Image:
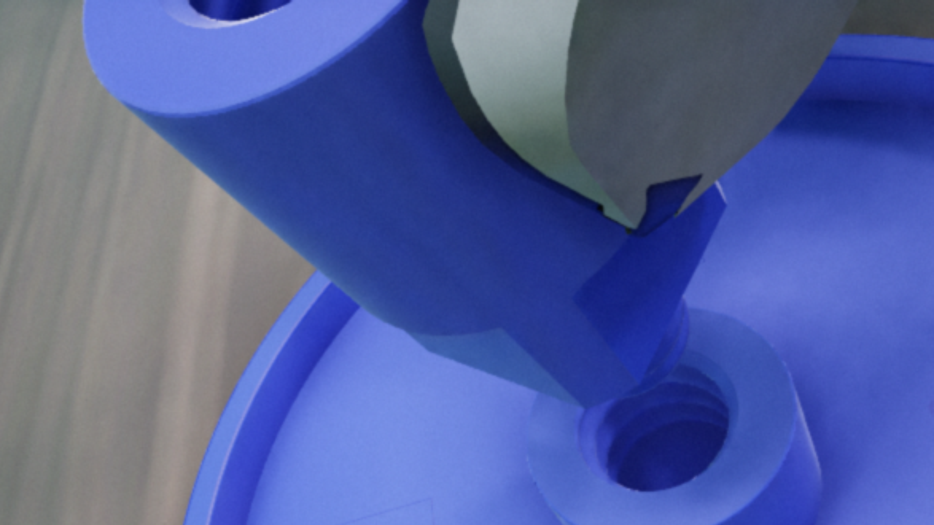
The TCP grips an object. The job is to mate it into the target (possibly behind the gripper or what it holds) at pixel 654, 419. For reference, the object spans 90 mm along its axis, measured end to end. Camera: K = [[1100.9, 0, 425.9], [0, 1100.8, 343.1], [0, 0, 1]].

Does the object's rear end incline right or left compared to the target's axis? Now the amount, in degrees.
left, 6°

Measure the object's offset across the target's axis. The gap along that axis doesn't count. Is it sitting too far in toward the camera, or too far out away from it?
Too far out away from it

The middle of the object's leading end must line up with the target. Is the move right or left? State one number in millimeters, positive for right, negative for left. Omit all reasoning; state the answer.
-1.5

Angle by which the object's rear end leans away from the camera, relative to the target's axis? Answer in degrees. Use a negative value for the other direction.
-7
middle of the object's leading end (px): (628, 346)
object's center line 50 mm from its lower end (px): (481, 162)
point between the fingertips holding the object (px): (431, 232)

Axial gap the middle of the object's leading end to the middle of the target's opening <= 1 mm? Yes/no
no
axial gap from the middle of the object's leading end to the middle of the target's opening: 17.7 mm
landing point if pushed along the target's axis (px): (659, 408)
